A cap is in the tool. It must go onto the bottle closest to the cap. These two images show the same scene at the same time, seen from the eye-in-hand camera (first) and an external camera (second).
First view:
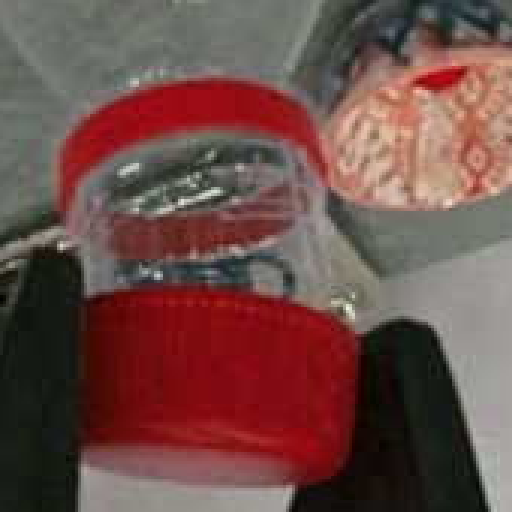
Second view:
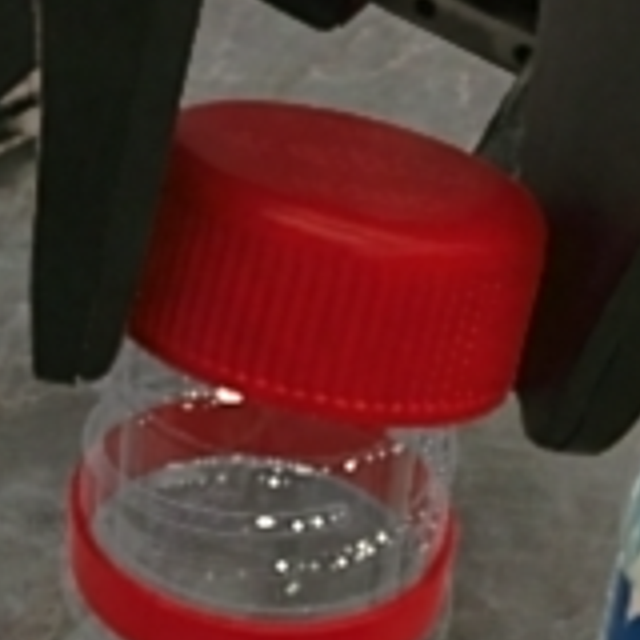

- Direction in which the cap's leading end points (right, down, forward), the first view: [0.09, -0.96, 0.26]
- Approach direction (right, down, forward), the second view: [-0.02, 0.87, 0.50]
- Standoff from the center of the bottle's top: 4.1 mm
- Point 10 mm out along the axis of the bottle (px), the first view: (225, 400)
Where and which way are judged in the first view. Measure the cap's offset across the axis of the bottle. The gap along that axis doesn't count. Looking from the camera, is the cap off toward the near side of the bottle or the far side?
Near side
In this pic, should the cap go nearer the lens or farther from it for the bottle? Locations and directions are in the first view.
Farther
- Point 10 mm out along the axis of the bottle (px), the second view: (286, 246)
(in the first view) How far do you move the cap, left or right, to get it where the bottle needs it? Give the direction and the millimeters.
0.8 mm right
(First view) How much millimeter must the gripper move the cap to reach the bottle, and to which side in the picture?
0.8 mm to the right
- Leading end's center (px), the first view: (208, 336)
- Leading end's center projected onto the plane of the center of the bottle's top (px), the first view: (202, 297)
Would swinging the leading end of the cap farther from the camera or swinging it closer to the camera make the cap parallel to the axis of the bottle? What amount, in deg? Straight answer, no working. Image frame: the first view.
4.2° farther
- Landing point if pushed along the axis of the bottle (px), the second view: (299, 380)
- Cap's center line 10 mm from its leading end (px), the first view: (200, 439)
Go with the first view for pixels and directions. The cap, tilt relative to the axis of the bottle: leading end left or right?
Right
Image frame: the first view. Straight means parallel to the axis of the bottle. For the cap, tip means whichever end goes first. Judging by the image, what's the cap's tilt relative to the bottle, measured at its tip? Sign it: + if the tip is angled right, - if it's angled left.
12.2°
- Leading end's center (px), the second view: (304, 331)
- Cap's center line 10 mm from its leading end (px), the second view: (338, 197)
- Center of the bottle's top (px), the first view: (211, 304)
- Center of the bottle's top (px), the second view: (274, 368)
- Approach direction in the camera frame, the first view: [-0.12, -0.93, 0.35]
